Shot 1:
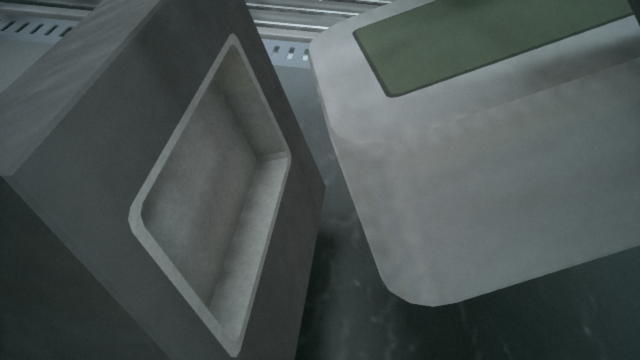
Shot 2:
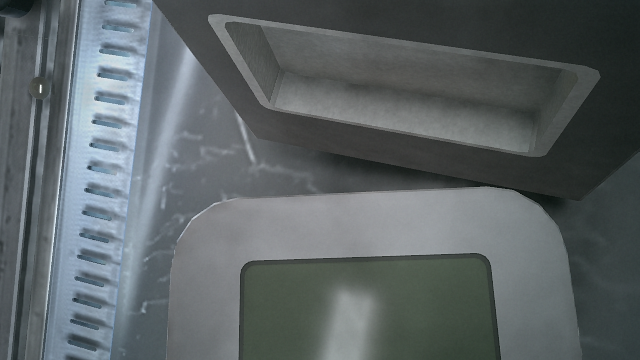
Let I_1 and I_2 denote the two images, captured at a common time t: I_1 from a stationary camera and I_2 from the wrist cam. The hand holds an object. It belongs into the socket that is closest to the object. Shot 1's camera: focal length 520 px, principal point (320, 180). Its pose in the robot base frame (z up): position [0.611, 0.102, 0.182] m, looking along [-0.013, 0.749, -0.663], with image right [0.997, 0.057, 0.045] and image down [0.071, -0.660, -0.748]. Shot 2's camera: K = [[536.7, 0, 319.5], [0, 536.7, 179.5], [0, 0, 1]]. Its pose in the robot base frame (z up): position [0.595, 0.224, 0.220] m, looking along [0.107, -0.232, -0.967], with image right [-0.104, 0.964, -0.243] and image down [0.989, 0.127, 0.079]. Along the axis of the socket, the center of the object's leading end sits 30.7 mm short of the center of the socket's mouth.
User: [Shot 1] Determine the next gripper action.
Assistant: Tilt the object's tail end 8 degrees down in the image and 14 degrees towards the camera, pivoting on its leading end. Roll it 4 degrees counterclockwise, as seen from its tail end. Then guide it straight in.
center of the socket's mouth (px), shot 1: (234, 178)
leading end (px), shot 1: (341, 158)
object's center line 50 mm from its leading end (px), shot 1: (532, 93)
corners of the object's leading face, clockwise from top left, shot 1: (303, 41), (347, 167), (388, 301), (330, 142)
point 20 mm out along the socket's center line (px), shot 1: (302, 165)
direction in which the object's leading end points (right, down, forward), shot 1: [-0.94, 0.32, 0.08]
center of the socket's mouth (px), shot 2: (391, 93)
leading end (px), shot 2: (361, 213)
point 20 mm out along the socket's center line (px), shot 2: (373, 170)
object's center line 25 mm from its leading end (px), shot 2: (366, 325)
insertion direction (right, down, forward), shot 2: [0.25, -0.94, 0.24]
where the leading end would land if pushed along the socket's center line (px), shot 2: (391, 93)
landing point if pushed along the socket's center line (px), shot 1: (235, 178)
